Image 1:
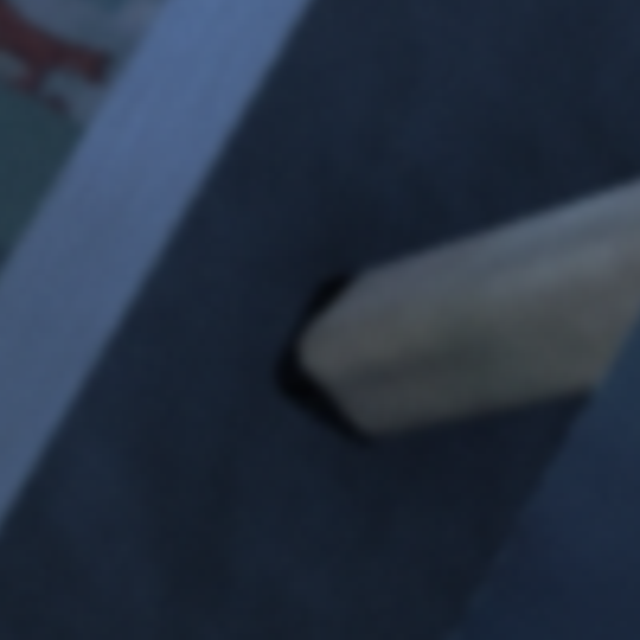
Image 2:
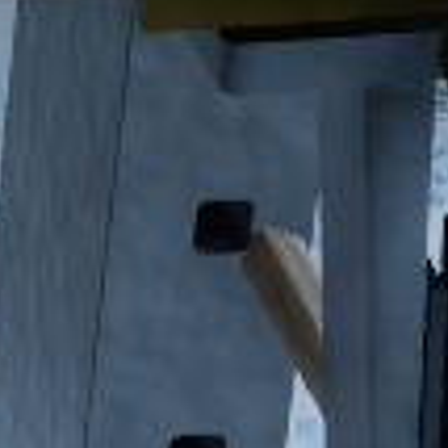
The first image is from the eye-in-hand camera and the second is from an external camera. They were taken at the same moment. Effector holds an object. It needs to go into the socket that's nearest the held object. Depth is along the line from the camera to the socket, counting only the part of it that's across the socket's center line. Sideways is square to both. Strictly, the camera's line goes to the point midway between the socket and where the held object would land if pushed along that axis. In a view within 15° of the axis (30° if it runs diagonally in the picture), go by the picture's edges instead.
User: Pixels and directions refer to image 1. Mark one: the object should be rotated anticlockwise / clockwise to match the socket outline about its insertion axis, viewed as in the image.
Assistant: anticlockwise
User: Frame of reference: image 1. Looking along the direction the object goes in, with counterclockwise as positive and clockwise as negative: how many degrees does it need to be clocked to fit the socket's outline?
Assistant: 15°
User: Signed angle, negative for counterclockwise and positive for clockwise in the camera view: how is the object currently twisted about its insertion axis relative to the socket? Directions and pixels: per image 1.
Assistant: 15°
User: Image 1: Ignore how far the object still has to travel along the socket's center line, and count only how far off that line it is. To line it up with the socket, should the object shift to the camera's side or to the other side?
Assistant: the other side
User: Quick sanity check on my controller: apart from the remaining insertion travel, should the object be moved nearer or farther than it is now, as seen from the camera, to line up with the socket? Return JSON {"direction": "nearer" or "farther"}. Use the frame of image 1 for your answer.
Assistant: {"direction": "farther"}
